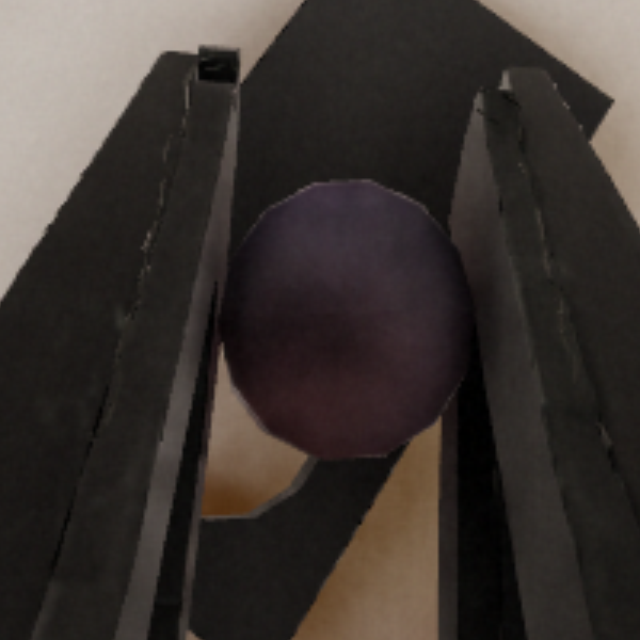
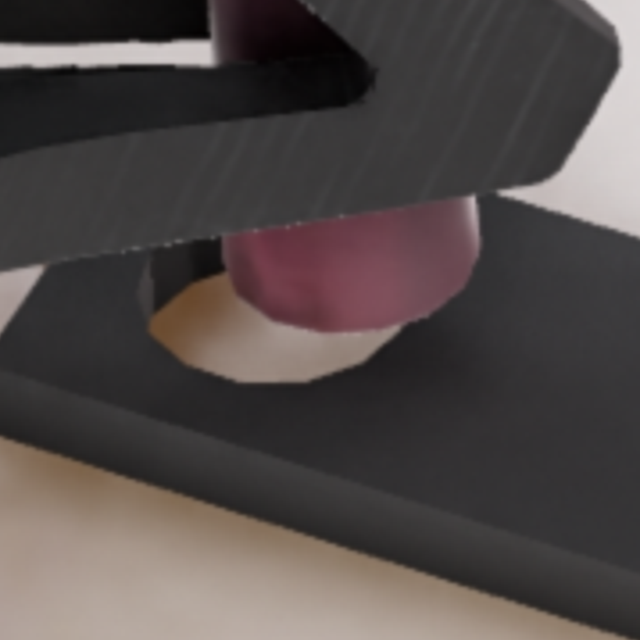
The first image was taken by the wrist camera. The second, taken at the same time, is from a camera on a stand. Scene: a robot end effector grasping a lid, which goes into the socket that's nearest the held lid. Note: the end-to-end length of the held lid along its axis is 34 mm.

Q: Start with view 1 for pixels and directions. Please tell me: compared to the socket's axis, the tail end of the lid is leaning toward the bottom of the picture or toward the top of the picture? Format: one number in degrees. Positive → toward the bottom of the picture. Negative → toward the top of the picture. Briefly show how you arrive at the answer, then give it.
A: Leading end at (324, 337)
30 mm back along its center line: (345, 316)
If it were straight, that would be at (417, 295)
The difference has a component of 21.9 px toward the bottom of the picture
At about 18.27 px/mm, that's 21.9 / 18.27 = 1.2 mm
Its tail end leans asin(1.2 / 30) = 2° that way, so its leading end points toward the top of the picture
So: +2
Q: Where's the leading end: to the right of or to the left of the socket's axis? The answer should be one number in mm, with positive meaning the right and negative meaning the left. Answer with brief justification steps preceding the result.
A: Leading end at (324, 337), socket at (229, 396)
Gap along the axis ≈ 7.4 mm
Pushed straight in, it lands at (308, 344)
Its miss has a component of 77.7 px to the right
Scale that way ≈ 12.03 px/mm
Offset = 77.7 / 12.03 = 6.5 mm
So: +6.5
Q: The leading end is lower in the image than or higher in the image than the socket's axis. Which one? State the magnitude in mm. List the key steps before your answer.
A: Leading end at (324, 337), socket at (229, 396)
Gap along the axis ≈ 7.4 mm
Pushed straight in, it lands at (308, 344)
Its miss has a component of 52.4 px toward the top of the picture
Scale that way ≈ 12.97 px/mm
Offset = 52.4 / 12.97 = 4.0 mm
So: higher, 4.0 mm
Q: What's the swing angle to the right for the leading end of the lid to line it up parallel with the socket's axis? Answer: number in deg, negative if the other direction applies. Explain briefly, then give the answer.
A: Leading end at (324, 337)
30 mm back along its center line: (345, 316)
If it were straight, that would be at (417, 295)
The difference has a component of 70.8 px to the left
At about 17.0 px/mm, that's 70.8 / 17.0 = 4.2 mm
Its tail end leans asin(4.2 / 30) = 8° that way, so its leading end points to the right
So: -8
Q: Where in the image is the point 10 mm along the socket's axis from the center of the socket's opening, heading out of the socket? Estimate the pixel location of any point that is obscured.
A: (245, 390)
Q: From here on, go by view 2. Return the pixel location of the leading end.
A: (353, 268)
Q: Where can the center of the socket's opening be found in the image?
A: (275, 290)
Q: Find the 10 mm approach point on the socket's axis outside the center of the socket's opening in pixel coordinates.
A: (274, 179)
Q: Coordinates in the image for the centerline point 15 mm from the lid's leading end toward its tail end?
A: (337, 79)
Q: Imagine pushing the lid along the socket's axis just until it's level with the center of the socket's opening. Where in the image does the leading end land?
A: (353, 349)
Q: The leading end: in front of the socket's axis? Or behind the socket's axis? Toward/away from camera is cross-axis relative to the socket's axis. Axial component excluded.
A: in front
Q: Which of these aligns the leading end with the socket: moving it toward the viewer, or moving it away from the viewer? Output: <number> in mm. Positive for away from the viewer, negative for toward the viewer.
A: +5.7
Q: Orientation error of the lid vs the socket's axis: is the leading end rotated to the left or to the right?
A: right
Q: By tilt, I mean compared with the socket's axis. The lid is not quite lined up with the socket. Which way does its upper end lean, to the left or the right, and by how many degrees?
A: To the left, 4°
